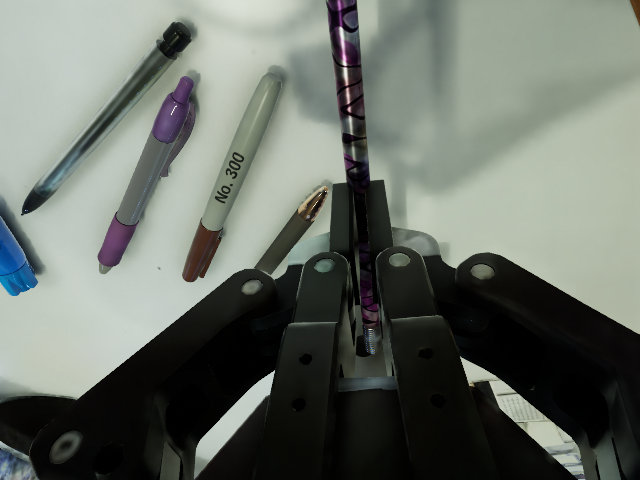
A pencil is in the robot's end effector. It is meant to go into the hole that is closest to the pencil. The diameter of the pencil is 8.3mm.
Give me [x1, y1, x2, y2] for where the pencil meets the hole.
[330, 290, 430, 390]
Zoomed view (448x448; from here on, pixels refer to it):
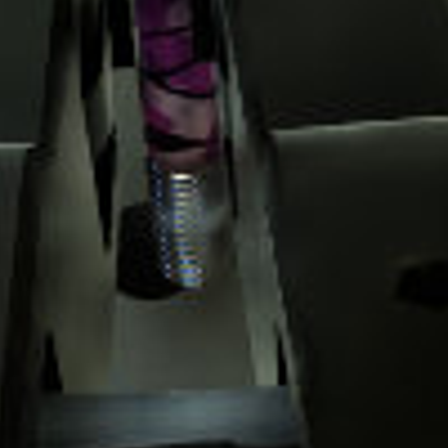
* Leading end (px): [196, 260]
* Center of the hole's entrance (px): [150, 250]
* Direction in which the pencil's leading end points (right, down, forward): [0.14, 0.78, 0.61]
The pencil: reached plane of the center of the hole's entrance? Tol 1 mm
Yes
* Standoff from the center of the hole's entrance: 0.4 mm
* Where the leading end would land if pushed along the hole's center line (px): [196, 262]
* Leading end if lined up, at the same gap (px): [149, 248]
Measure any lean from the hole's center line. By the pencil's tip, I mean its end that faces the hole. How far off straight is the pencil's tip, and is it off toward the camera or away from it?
4.9°, toward the camera
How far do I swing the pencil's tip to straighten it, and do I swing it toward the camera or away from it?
4.9°, away from the camera
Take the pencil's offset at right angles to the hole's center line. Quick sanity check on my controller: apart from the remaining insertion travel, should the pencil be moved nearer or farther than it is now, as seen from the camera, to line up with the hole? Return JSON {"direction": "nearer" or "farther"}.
{"direction": "farther"}
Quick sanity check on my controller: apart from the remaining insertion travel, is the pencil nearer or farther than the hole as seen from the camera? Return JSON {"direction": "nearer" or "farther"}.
{"direction": "nearer"}
